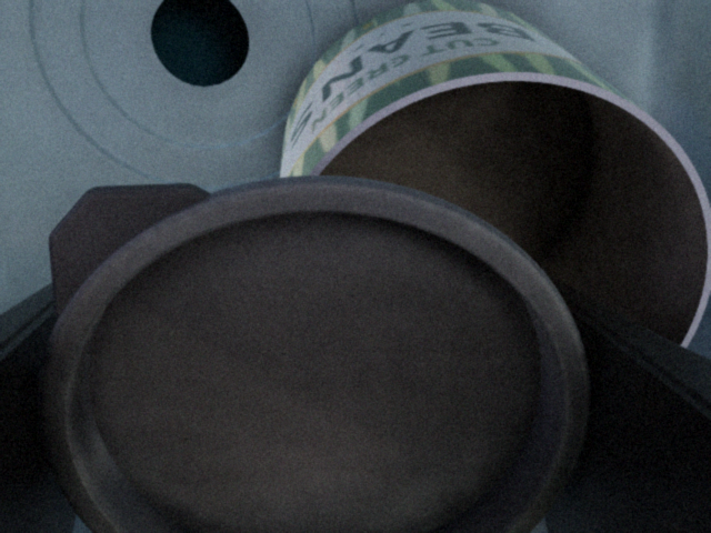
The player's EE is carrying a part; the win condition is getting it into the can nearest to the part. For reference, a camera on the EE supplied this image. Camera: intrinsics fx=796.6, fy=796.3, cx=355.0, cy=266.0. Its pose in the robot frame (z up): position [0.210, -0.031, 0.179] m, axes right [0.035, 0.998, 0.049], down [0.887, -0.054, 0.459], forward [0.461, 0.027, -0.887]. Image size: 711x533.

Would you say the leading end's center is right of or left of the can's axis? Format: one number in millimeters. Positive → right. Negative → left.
-25.3
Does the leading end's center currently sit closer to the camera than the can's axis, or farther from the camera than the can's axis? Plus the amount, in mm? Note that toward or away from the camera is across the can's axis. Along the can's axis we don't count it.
2.9 mm farther
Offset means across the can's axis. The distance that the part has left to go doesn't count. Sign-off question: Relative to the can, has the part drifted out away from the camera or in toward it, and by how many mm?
Out away from the camera, 2.9 mm
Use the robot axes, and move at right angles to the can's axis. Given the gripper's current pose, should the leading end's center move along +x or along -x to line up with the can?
-x
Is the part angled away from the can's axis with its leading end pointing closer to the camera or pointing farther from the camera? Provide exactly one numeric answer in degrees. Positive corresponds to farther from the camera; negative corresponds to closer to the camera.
-1.0
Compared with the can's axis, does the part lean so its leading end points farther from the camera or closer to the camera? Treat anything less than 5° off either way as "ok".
ok
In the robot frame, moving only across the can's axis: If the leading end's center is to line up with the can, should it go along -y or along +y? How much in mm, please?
24.6 mm +y
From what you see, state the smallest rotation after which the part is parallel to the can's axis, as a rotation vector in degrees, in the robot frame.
[0, -1, 0]
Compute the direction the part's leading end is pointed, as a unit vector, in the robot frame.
[-0.02, 0.00, -1.00]
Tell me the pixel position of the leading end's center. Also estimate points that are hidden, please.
x=318, y=388
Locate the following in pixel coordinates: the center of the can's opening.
x=492, y=294
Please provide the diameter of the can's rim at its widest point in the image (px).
437
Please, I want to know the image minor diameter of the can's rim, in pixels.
369
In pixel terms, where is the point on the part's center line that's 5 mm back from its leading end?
x=318, y=413
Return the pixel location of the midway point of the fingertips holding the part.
x=310, y=279
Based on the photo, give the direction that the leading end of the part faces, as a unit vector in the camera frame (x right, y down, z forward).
[-0.05, -0.48, 0.88]
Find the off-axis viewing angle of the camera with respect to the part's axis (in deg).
37.1
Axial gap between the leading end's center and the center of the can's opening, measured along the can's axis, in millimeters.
10.1 mm
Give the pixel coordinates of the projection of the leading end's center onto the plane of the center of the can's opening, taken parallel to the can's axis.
x=317, y=346
